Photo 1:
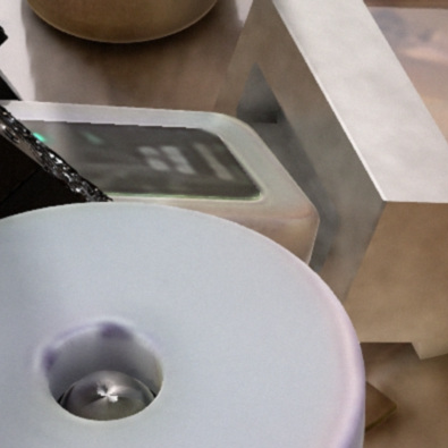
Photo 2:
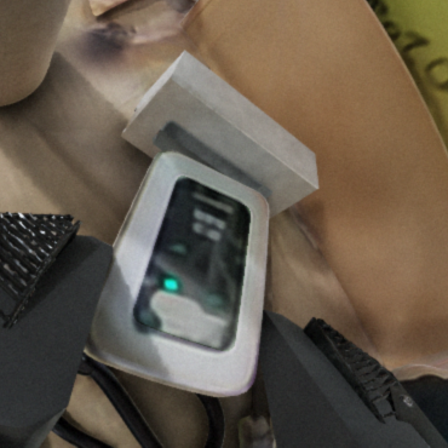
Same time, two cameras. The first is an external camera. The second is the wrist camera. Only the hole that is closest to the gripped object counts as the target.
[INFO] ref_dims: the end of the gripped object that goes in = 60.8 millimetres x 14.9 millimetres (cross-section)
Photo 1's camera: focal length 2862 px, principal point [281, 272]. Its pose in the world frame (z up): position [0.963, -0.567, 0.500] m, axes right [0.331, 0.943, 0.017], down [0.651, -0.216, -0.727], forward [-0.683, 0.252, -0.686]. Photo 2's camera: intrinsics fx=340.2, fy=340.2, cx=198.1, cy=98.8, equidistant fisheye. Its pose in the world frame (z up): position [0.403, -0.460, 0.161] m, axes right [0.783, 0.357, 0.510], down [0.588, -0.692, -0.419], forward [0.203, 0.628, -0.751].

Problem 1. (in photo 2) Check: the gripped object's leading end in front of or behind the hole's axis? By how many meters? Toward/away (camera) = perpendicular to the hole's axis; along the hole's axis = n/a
behind, 0.006 m
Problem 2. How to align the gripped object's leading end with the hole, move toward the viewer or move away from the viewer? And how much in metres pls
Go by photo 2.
toward, 0.006 m
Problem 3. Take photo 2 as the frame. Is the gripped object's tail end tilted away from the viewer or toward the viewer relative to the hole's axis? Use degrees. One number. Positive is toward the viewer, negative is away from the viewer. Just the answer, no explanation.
0
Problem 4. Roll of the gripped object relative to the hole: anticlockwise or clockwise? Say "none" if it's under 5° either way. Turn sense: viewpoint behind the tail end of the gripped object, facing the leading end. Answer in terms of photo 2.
anticlockwise
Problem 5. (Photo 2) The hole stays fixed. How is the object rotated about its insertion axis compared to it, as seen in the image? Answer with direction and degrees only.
counterclockwise 11 degrees
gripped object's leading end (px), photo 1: [281, 191]
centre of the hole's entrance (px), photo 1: [285, 166]
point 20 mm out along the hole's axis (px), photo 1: [212, 163]
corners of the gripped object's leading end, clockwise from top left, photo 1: [250, 120], [327, 215], [313, 266], [237, 169]
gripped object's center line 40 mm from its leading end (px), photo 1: [133, 185]
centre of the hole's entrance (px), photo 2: [214, 168]
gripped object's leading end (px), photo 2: [211, 178]
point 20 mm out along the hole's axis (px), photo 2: [207, 200]
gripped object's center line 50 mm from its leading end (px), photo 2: [190, 266]
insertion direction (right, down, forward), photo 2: [0.18, -0.53, 0.83]
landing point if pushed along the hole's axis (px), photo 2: [212, 177]
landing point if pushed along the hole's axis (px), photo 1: [283, 191]
